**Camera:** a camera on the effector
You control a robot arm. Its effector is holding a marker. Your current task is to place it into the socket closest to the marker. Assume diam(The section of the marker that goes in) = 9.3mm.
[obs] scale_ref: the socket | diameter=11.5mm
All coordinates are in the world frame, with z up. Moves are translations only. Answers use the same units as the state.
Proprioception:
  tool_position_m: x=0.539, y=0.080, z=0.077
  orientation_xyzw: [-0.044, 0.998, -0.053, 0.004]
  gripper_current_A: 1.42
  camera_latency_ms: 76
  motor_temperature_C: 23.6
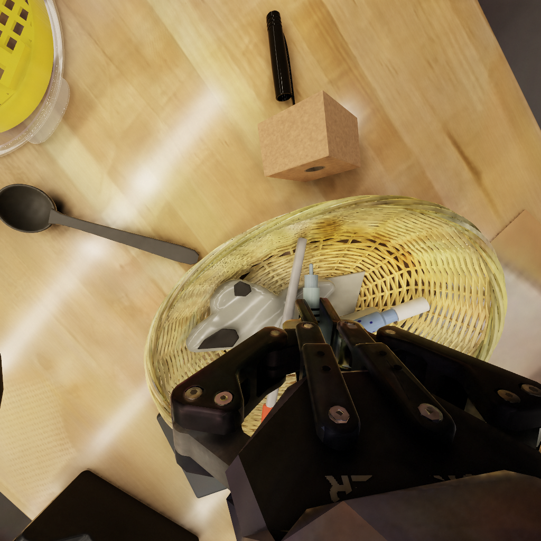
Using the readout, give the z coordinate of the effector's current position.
0.077 m
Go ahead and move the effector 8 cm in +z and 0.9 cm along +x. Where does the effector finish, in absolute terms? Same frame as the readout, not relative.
x=0.548, y=0.080, z=0.157
